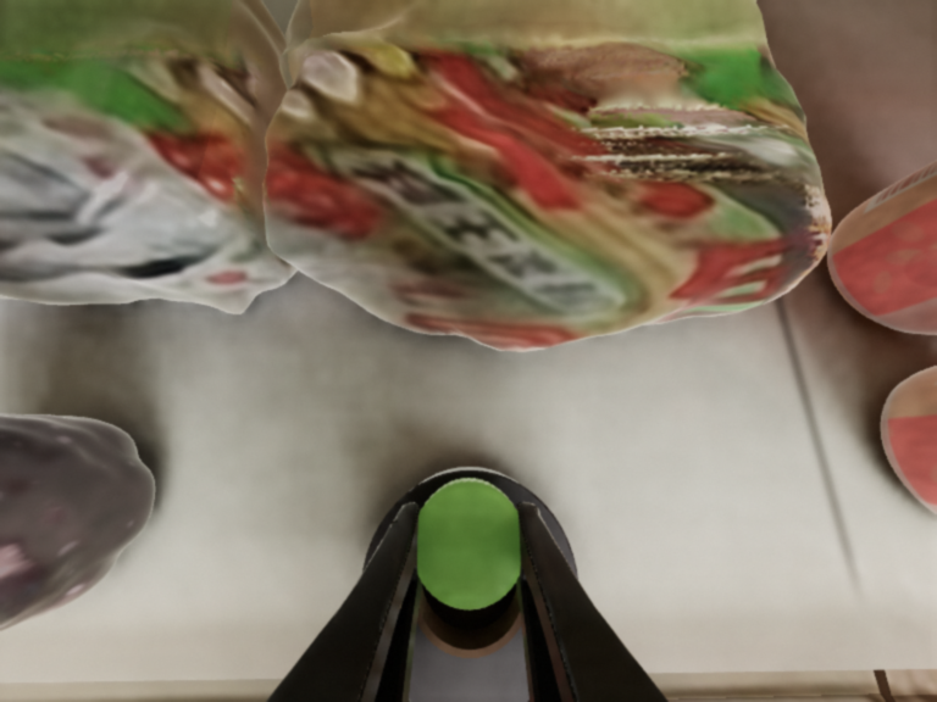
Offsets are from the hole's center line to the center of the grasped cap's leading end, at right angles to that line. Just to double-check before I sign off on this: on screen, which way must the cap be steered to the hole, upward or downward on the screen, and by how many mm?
Downward, 16.1 mm
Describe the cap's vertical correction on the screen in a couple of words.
Move it down
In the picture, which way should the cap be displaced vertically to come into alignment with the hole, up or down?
Down
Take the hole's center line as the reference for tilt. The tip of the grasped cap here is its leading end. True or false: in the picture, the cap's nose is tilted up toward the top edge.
False
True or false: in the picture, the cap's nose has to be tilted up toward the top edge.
True
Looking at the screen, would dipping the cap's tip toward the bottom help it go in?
No
